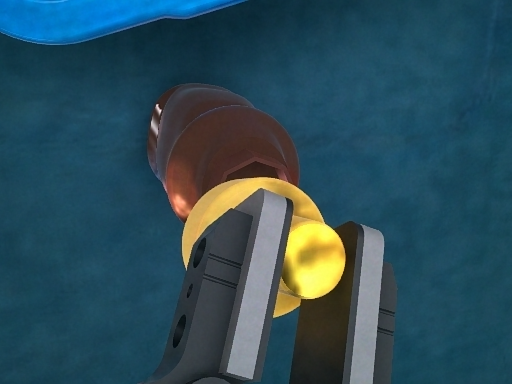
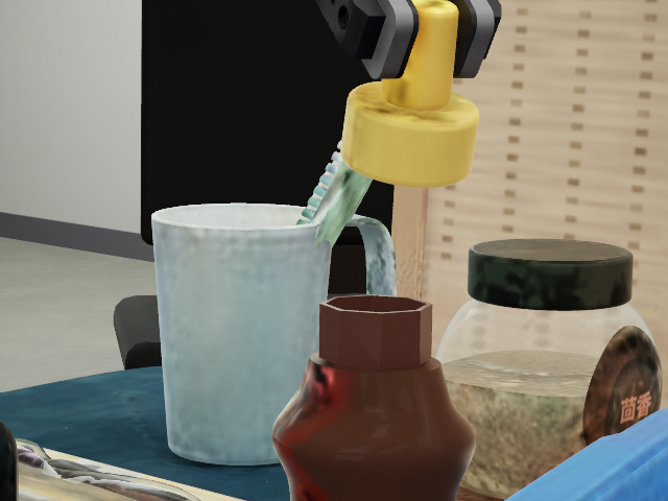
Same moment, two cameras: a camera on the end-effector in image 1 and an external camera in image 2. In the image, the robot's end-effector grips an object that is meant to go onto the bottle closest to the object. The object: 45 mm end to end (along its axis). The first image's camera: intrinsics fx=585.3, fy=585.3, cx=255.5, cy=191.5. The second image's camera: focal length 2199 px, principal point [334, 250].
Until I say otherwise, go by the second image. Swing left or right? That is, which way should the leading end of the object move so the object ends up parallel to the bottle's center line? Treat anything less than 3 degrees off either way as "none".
right

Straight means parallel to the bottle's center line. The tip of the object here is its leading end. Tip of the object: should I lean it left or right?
Right.

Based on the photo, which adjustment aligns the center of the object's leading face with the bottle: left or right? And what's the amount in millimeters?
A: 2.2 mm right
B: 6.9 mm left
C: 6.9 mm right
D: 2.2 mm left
B

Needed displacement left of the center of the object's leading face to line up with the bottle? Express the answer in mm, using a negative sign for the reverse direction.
6.9

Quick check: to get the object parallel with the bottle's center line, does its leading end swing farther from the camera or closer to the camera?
closer

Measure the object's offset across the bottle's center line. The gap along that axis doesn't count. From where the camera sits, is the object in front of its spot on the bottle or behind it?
behind

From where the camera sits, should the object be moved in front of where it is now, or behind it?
in front
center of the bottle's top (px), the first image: [256, 200]
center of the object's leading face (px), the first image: [243, 243]
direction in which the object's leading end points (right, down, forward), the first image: [-0.33, 0.00, 0.94]
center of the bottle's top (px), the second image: [376, 303]
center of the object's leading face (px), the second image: [405, 165]
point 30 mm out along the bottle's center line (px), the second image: [378, 191]
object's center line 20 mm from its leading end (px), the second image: [415, 95]
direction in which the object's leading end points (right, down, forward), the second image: [-0.12, 0.92, 0.38]
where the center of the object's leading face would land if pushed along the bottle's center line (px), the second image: [402, 297]
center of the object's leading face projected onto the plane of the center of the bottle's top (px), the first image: [219, 207]

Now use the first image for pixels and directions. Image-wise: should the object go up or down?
Up

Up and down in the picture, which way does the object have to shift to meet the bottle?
Up
